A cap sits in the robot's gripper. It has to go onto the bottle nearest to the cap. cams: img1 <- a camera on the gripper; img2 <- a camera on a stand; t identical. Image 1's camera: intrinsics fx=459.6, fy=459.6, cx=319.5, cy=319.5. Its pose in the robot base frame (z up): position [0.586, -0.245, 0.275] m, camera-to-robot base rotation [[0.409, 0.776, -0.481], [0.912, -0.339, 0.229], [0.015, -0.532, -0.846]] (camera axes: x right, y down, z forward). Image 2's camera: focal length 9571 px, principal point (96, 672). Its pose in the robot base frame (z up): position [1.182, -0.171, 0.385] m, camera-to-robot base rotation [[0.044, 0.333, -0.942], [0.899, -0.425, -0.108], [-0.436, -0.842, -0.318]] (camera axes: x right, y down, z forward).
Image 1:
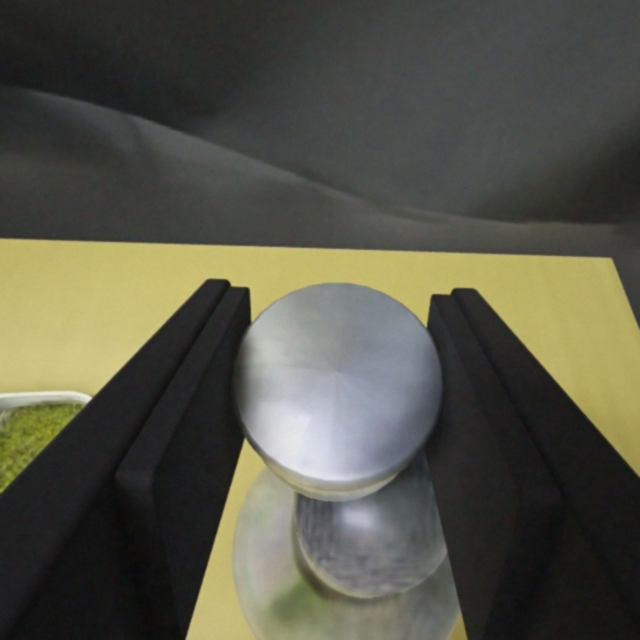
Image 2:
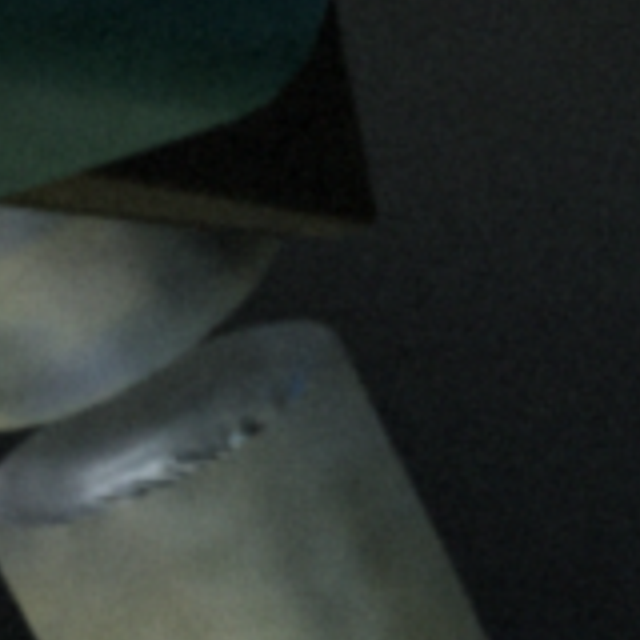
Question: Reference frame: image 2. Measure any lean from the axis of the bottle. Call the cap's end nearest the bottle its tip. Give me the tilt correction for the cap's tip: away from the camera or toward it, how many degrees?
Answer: Toward the camera, 5.0°
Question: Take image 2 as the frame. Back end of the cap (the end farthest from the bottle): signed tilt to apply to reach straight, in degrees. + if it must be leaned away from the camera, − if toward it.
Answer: 5.0°
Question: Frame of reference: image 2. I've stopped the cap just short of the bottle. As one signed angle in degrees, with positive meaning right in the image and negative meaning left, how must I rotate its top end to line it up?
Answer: 4.5°
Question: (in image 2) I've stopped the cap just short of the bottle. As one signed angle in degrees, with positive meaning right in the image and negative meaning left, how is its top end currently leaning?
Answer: -4.5°
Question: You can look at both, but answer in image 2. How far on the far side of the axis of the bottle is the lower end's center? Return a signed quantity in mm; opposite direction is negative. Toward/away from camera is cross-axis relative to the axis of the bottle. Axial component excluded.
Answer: 15.2
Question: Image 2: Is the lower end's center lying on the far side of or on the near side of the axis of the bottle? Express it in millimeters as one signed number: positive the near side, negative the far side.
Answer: -15.2
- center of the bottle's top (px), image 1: (374, 500)
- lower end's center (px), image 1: (334, 413)
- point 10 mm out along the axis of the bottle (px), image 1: (381, 487)
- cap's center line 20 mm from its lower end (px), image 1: (337, 377)
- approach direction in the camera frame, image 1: [-0.01, 0.53, 0.85]
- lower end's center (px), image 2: (115, 312)
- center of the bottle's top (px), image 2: (155, 427)
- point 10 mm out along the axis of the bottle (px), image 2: (89, 299)
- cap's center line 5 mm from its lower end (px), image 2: (78, 254)
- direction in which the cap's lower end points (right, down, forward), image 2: [0.49, 0.77, 0.40]
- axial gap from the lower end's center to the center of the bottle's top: 3.8 mm
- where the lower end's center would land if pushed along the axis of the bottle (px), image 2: (139, 360)
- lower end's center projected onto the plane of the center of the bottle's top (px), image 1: (333, 421)
